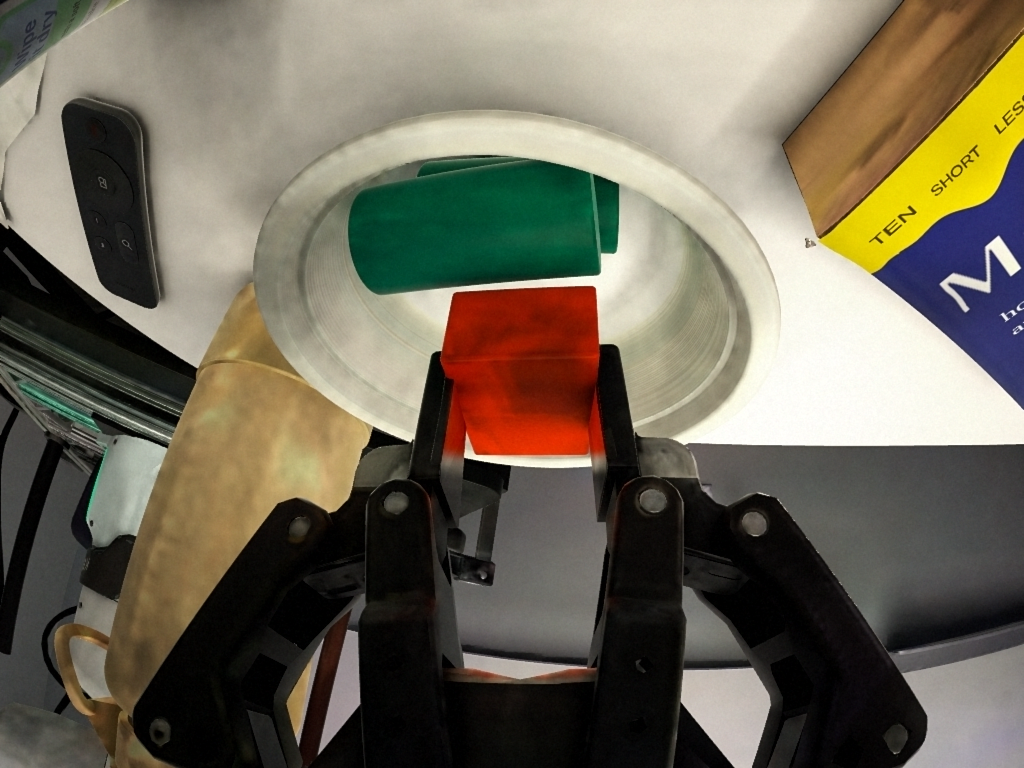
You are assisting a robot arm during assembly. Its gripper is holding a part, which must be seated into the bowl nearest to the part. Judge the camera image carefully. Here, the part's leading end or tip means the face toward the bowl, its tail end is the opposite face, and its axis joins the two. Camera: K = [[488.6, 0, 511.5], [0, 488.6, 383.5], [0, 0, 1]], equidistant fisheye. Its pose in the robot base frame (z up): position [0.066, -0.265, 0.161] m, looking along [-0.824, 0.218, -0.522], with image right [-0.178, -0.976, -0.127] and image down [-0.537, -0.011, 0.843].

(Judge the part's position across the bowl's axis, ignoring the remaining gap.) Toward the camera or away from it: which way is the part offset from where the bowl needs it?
Toward
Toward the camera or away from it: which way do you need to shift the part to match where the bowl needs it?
Away
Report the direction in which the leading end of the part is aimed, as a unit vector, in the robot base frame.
[0.00, 0.06, -1.00]
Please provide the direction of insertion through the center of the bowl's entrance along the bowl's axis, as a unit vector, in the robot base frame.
[0.00, 0.00, -1.00]
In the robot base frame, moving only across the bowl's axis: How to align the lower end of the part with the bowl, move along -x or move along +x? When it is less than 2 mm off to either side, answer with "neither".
-x
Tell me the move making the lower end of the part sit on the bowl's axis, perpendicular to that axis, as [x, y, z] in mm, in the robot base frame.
[-12.1, 9.3, 0.0]
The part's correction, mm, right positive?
-6.0 mm
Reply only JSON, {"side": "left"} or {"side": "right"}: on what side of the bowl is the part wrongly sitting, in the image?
{"side": "right"}
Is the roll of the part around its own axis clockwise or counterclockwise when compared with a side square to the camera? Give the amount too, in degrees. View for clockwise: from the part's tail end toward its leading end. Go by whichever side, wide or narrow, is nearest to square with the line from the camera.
5° counterclockwise
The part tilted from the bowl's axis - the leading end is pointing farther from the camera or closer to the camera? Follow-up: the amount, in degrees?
1° farther
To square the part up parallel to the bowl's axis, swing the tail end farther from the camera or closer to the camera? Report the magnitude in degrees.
1° farther
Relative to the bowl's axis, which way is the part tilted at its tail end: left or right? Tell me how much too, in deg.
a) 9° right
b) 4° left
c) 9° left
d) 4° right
d
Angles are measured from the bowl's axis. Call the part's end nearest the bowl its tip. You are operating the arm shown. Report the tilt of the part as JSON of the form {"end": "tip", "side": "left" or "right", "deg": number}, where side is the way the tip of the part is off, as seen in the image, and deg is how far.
{"end": "tip", "side": "left", "deg": 4}
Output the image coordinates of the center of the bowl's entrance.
(505, 364)
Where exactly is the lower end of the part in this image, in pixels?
(529, 349)
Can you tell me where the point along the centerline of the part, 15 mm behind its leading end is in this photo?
(526, 398)
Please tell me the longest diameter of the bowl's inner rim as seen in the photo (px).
475
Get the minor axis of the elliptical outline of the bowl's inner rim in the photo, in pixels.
297
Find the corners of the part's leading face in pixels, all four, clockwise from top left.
(451, 286), (596, 284), (588, 398), (481, 397)
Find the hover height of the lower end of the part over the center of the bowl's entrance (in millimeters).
3.4
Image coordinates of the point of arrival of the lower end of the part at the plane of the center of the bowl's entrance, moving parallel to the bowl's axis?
(530, 339)
